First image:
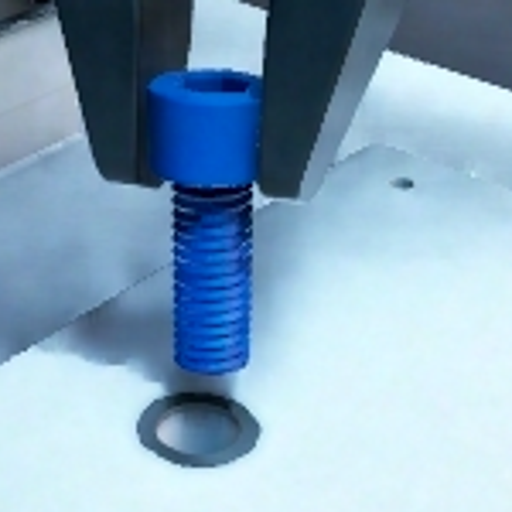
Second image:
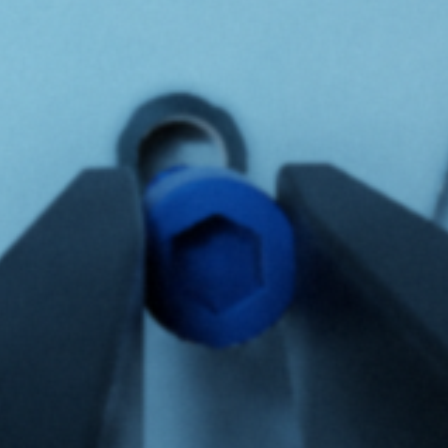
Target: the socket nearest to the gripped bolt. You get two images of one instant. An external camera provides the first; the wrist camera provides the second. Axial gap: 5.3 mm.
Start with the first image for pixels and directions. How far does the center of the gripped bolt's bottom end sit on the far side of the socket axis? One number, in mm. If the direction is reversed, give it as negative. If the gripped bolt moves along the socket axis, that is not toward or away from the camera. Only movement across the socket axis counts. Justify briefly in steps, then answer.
Bottom at (211, 361), socket at (198, 428)
Gap along the axis ≈ 5.3 mm
Pushed straight in, it lands at (210, 403)
Its miss has a component of 25.4 px to the far side
Scale that way ≈ 5.65 px/mm
Offset = 25.4 / 5.65 = 4.5 mm
Final answer: 4.5
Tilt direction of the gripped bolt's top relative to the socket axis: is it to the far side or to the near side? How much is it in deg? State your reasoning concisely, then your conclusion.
Bottom at (211, 361)
20 mm back along its center line: (212, 168)
If it were straight, that would be at (216, 181)
The difference has a component of 15.9 px to the far side
At about 4.86 px/mm, that's 15.9 / 4.86 = 3.3 mm
Its top leans asin(3.3 / 20) = 9° that way, so its bottom points to the near side
Final answer: 9° to the far side
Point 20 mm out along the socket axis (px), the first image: (202, 255)
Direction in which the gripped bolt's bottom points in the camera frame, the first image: [-0.04, 0.85, 0.53]
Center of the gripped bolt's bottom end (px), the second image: (184, 207)
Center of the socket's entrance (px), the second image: (181, 159)
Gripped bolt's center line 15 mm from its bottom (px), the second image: (199, 233)
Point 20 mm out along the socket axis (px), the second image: (186, 148)
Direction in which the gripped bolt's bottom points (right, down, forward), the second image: [0.01, 0.04, 1.00]
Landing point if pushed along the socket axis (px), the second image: (182, 207)
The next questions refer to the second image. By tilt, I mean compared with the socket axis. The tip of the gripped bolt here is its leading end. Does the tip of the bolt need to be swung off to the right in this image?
Yes.
